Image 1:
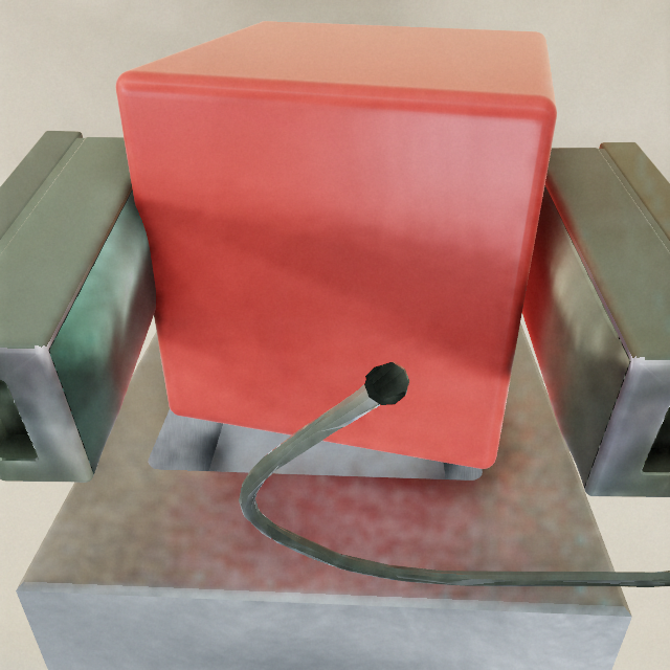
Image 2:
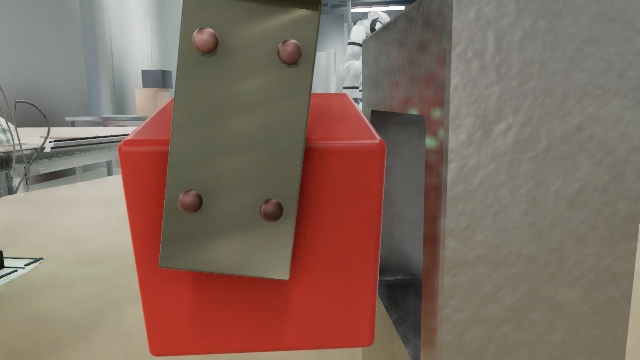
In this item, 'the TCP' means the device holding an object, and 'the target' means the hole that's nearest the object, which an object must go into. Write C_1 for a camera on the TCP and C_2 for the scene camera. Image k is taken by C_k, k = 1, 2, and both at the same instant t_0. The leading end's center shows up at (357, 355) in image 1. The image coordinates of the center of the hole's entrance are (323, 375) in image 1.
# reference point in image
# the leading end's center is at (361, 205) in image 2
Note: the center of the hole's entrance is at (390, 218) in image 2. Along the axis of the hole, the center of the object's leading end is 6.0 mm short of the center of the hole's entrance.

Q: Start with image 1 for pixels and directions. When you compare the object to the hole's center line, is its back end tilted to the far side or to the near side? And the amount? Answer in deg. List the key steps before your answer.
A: Leading end at (357, 355)
50 mm back along its center line: (365, 48)
If it were straight, that would be at (363, 47)
The difference has a component of 0.3 px to the near side
At about 1.15 px/mm, that's 0.3 / 1.15 = 0.3 mm
Its back end leans asin(0.3 / 50) = 0° that way
So: 0°
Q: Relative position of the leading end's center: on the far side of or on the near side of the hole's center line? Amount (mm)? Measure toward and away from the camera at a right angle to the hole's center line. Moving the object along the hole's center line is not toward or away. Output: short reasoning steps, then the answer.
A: Image 1: leading end at (357, 355), hole at (323, 375)
Image 2: leading end at (361, 205), hole at (390, 218)
Let g be the gap along the axis, d the offset away from image 1's camera, and s the offset to the right in image 1
s ≈ 6.2 mm
In image 1 it looks 3.5 mm out along the axis: 0.81 g + 0.58 d - 0.02 s = 3.5
In image 2 it looks -3.5 mm across the axis (down is positive): 0.98 d - 0.22 s = -3.5
Solving: g = 6.0 mm, d = -2.2 mm
So: Near side, 2.2 mm
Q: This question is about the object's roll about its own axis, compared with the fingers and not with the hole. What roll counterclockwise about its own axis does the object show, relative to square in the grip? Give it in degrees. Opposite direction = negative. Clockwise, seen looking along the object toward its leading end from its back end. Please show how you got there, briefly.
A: Across its leading end, its midline runs from (227, 336) to (500, 375)
Square in the fingers, that would run from (218, 353) to (497, 356)
So it's rolled about 13° clockwise
So: -13
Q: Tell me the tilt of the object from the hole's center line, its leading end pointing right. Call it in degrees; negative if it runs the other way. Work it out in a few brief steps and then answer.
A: Leading end at (357, 355)
50 mm back along its center line: (365, 48)
If it were straight, that would be at (363, 47)
The difference has a component of 1.1 px right
At about 7.39 px/mm, that's 1.1 / 7.39 = 0.1 mm
Its back end leans asin(0.1 / 50) = 0° that way
So: 0
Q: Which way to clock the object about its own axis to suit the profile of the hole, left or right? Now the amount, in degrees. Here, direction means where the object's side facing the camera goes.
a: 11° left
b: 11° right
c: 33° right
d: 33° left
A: b
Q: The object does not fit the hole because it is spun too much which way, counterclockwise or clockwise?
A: clockwise
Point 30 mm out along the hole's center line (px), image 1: (320, 222)
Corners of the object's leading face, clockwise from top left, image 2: (350, 92), (389, 140), (376, 350), (346, 243)
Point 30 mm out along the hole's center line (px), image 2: (267, 222)
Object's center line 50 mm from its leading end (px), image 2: (161, 211)
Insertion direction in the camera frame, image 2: [1.00, -0.03, 0.08]
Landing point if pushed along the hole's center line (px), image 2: (384, 205)
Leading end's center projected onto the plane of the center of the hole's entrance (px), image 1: (357, 382)
